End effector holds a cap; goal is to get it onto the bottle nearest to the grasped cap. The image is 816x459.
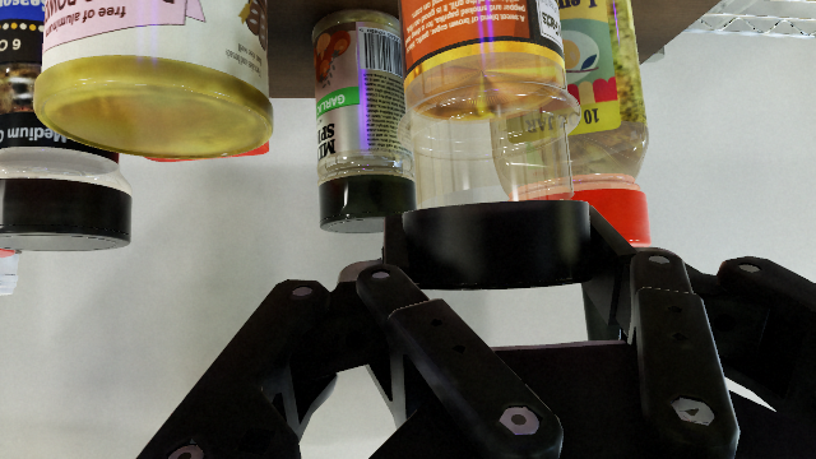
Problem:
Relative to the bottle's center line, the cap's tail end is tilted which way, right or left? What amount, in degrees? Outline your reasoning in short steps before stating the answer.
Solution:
Leading end at (492, 209)
20 mm back along its center line: (496, 274)
If it were straight, that would be at (498, 274)
The difference has a component of 2.1 px left
At about 3.35 px/mm, that's 2.1 / 3.35 = 0.6 mm
Its tail end leans asin(0.6 / 20) = 2° that way, so its leading end points right
Final answer: Left, 2°

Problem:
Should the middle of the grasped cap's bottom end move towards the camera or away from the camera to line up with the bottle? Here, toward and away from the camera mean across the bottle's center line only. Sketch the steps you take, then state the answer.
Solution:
Leading end at (492, 209), bottle at (487, 137)
Gap along the axis ≈ 21.7 mm
Pushed straight on, it lands at (486, 141)
Its miss has a component of 3.5 px away from the camera
Scale that way ≈ 1.02 px/mm
Offset = 3.5 / 1.02 = 3.4 mm
Final answer: Towards

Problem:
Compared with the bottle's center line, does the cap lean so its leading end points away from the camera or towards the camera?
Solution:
Towards

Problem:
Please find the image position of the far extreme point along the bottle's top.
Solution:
(489, 161)

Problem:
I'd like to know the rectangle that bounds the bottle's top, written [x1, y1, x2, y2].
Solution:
[401, 103, 575, 162]

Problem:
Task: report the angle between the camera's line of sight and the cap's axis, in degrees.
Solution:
86°

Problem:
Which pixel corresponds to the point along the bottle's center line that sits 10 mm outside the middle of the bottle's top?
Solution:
(490, 169)

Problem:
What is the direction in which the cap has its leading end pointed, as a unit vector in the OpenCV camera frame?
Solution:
[-0.05, -1.00, 0.04]
